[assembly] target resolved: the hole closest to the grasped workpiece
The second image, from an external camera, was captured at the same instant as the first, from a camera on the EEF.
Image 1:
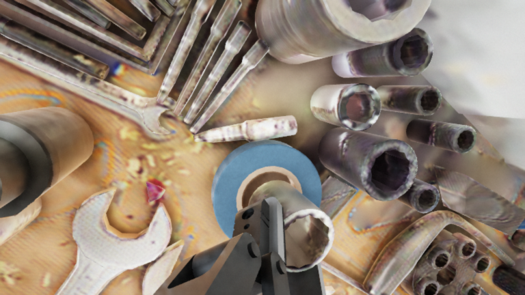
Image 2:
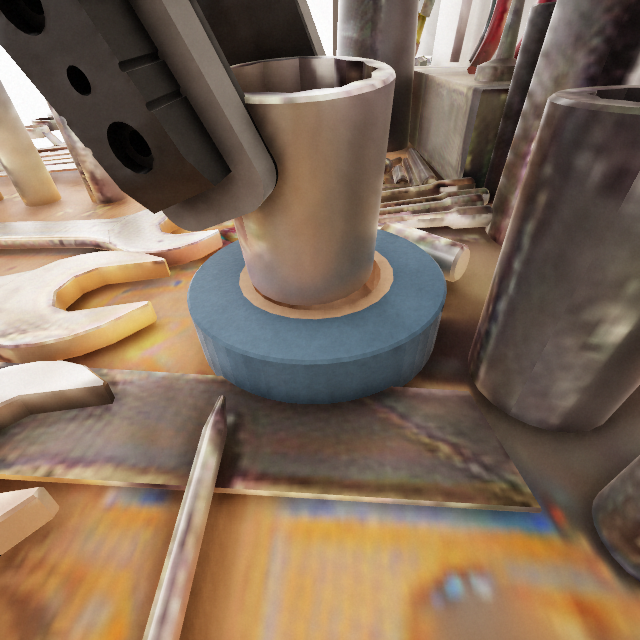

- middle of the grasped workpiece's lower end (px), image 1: (273, 205)
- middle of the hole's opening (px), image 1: (270, 199)
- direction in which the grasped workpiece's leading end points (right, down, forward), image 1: [-0.33, -0.27, 0.91]
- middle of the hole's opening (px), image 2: (316, 271)
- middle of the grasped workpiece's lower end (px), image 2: (310, 262)
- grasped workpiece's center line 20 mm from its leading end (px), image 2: (304, 187)
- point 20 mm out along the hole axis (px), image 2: (312, 197)
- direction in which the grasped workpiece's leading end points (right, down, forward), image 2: [0.04, 0.69, 0.72]
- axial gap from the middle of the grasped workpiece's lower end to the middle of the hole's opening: 4.0 mm
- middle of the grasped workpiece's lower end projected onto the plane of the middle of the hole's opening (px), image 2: (311, 276)
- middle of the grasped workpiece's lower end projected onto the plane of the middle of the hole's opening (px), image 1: (271, 202)
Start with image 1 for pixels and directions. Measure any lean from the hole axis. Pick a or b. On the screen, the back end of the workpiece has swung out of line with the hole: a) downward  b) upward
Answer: a
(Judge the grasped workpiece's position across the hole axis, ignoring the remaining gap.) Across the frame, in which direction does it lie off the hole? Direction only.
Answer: right
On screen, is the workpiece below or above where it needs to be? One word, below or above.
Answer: below
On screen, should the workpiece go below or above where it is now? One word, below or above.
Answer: above
